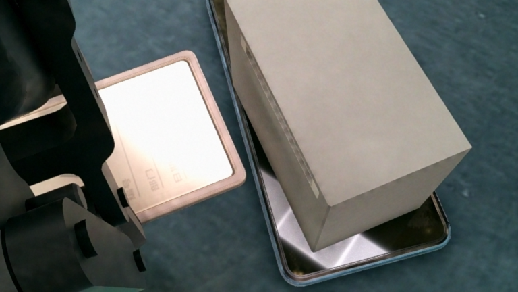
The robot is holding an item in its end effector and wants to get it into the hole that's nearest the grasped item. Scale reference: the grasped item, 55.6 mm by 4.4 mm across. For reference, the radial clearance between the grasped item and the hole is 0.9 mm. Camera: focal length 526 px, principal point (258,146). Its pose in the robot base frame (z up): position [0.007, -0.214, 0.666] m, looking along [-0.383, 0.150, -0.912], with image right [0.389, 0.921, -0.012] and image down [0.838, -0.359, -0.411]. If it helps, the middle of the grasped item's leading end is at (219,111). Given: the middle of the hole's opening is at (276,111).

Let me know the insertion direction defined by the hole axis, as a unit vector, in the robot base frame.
[0.00, 1.00, 0.00]

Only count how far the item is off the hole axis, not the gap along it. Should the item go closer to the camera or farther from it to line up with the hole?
Closer

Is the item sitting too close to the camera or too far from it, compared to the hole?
Too far

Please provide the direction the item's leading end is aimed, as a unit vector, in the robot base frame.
[0.01, 1.00, 0.01]

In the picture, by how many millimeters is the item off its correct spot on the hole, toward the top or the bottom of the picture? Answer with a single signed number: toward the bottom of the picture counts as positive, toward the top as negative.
-7 mm

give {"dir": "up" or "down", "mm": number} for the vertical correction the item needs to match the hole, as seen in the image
{"dir": "down", "mm": 7}

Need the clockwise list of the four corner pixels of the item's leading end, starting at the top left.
(192,48), (247,175), (248,180), (194,55)

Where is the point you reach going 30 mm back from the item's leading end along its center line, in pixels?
(137,142)

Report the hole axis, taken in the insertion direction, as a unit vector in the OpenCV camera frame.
[0.92, -0.36, 0.15]

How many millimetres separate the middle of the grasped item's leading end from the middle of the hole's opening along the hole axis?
18 mm

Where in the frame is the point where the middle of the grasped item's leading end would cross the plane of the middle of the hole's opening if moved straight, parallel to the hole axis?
(268,93)
